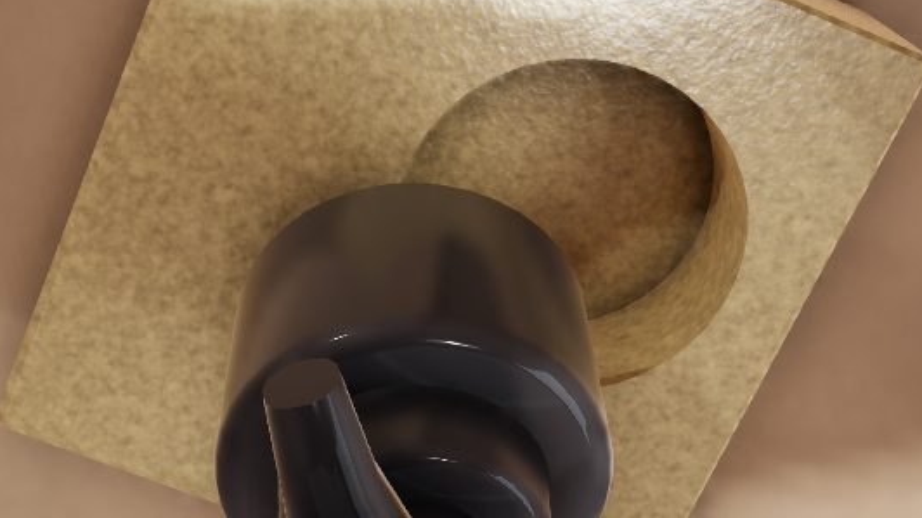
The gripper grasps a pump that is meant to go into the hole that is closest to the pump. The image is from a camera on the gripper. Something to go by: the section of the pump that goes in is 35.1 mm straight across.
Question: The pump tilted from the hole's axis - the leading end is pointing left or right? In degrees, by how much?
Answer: 2 degrees right
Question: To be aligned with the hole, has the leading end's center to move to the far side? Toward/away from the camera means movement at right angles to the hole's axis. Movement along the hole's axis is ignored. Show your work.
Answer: Leading end at [411, 332], hole at [570, 230]
Gap along the axis ≈ 15.8 mm
Pushed straight in, it lands at [409, 272]
Its miss has a component of 14.0 px to the far side
Scale that way ≈ 8.41 px/mm
Offset = 14.0 / 8.41 = 1.7 mm
So: no
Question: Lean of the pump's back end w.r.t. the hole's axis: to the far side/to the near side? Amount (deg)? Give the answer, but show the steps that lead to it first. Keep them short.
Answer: Leading end at [411, 332]
20 mm back along its center line: [413, 470]
If it were straight, that would be at [413, 429]
The difference has a component of 42.6 px to the far side
At about 10.15 px/mm, that's 42.6 / 10.15 = 4.2 mm
Its back end leans asin(4.2 / 20) = 12° that way, so its leading end points to the near side
So: 12 degrees to the far side
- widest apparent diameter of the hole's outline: 357 px
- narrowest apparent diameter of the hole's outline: 328 px
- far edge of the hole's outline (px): [595, 388]
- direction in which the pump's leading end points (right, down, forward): [-0.01, -0.50, 0.87]
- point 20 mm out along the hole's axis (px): [595, 304]
